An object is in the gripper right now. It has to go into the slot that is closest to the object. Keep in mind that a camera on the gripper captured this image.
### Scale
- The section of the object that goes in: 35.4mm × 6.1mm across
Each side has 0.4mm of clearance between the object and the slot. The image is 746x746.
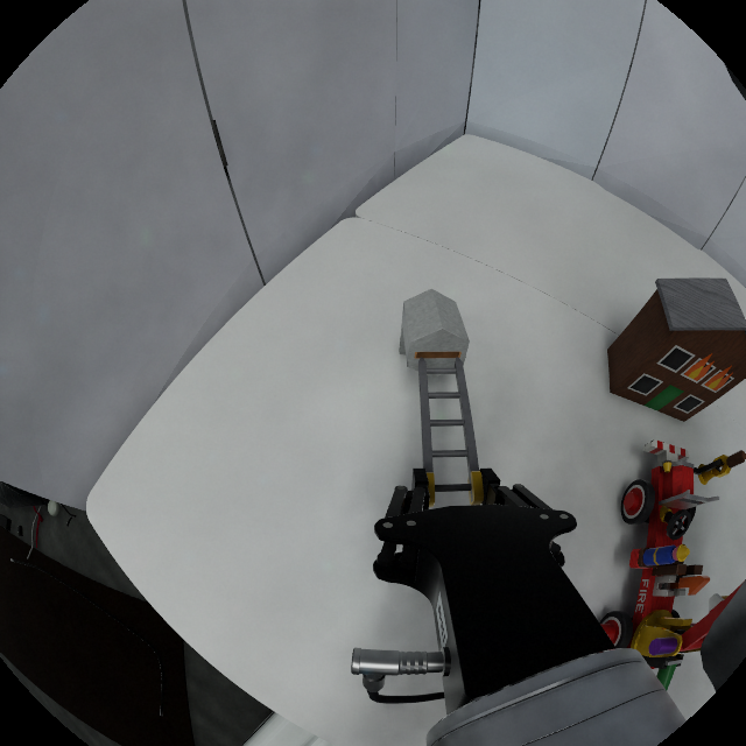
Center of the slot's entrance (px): [438, 354]
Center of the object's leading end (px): [439, 358]
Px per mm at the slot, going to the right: 1.2
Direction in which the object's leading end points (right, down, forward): [0.05, -0.75, 0.66]
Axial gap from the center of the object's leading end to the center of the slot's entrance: 7.3 mm
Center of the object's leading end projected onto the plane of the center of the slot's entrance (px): [438, 351]
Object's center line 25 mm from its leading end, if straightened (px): [444, 381]
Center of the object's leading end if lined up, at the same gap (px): [439, 361]
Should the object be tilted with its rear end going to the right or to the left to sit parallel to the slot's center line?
Right
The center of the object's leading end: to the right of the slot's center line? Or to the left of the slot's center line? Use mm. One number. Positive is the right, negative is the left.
+0.6
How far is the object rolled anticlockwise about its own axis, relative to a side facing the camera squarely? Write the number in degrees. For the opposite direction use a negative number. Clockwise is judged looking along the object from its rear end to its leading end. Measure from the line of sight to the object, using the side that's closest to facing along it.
-10.3
